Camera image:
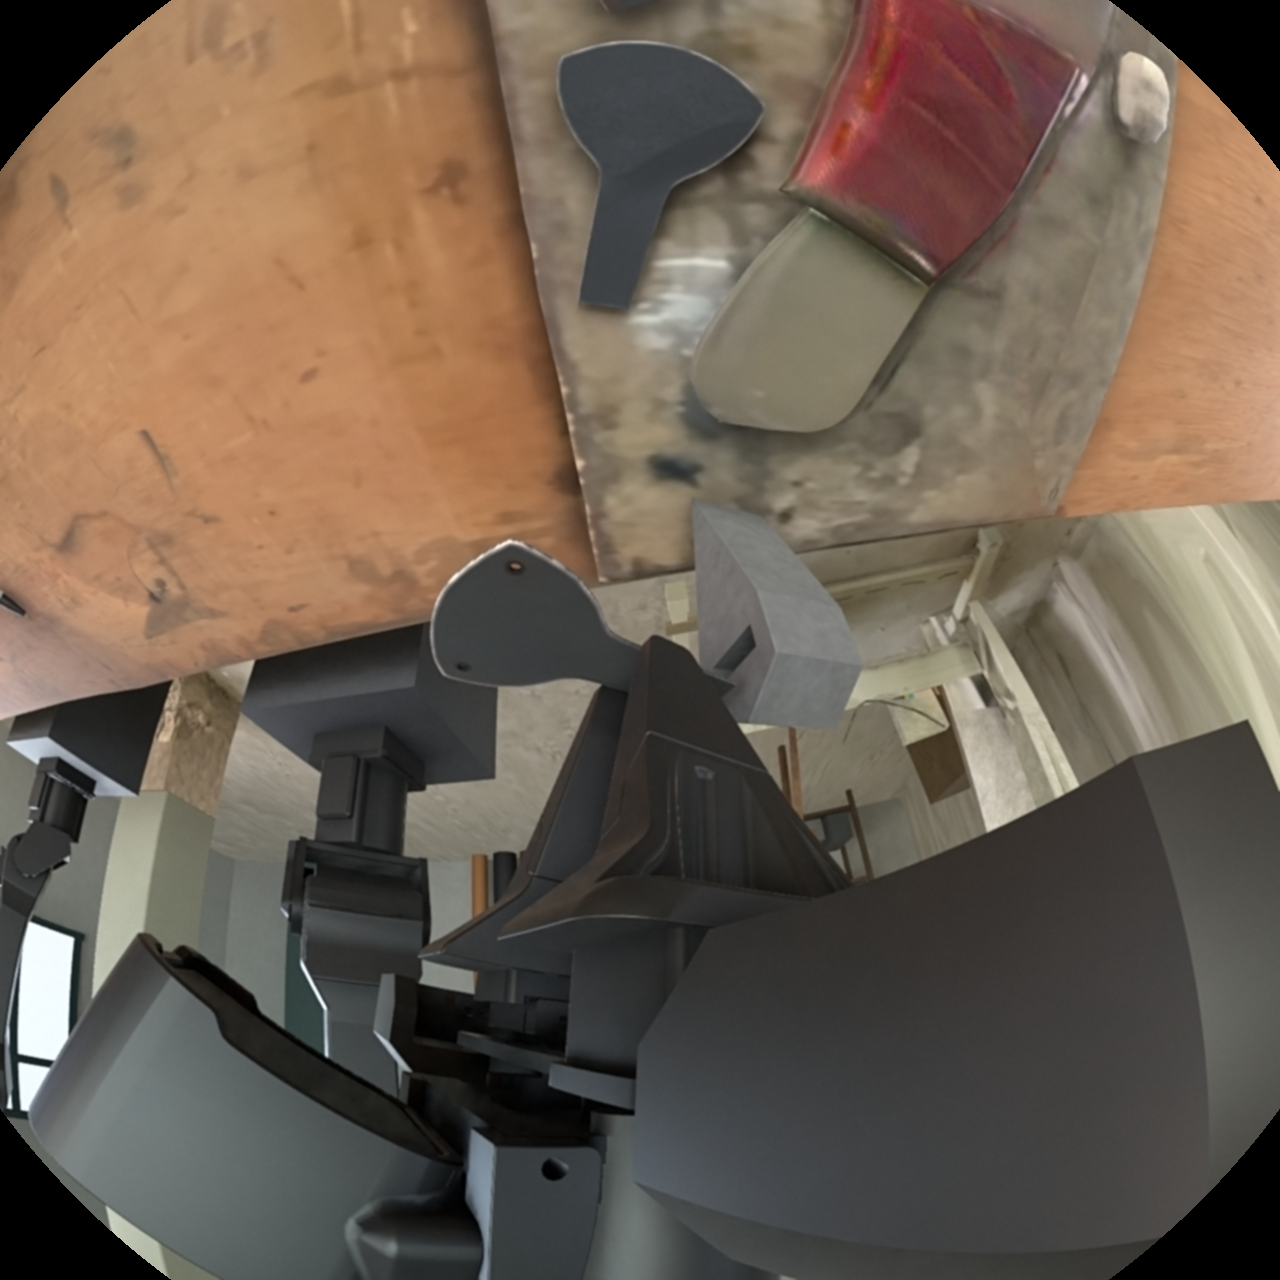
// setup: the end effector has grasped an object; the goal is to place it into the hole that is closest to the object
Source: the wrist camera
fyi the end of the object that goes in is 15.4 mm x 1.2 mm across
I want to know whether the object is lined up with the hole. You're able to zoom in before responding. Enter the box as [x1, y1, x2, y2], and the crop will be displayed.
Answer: [480, 520, 810, 850]
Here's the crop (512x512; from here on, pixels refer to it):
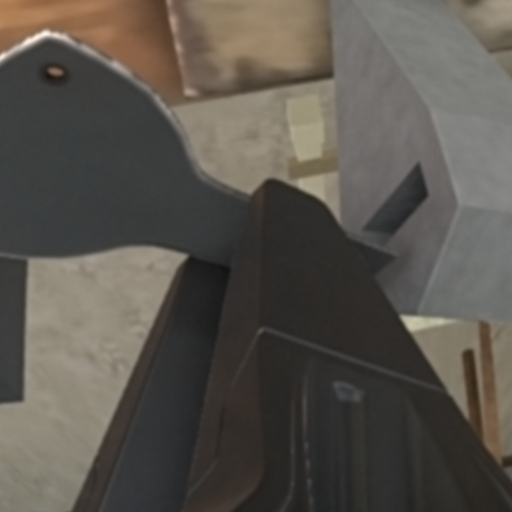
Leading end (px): [372, 275]
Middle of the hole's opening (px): [392, 214]
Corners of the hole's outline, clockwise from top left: [419, 160], [429, 195], [367, 263], [360, 230]
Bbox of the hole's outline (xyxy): [360, 160, 429, 263]
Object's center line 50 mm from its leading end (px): [87, 184]
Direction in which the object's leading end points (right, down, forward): [0.87, 0.30, 0.40]
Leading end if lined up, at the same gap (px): [367, 210]
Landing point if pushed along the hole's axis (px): [398, 278]
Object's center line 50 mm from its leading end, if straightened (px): [71, 240]
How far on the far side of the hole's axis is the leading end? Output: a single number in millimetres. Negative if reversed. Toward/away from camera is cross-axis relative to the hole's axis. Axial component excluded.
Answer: -4.5
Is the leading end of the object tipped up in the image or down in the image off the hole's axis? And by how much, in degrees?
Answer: Down, 9.4 degrees
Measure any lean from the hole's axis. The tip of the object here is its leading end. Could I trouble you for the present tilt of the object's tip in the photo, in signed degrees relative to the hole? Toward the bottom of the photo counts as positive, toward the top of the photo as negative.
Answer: +9.4°
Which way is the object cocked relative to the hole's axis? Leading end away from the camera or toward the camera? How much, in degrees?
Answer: Away, 3.6 degrees
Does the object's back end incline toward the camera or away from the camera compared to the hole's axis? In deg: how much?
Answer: Toward, 3.6 degrees
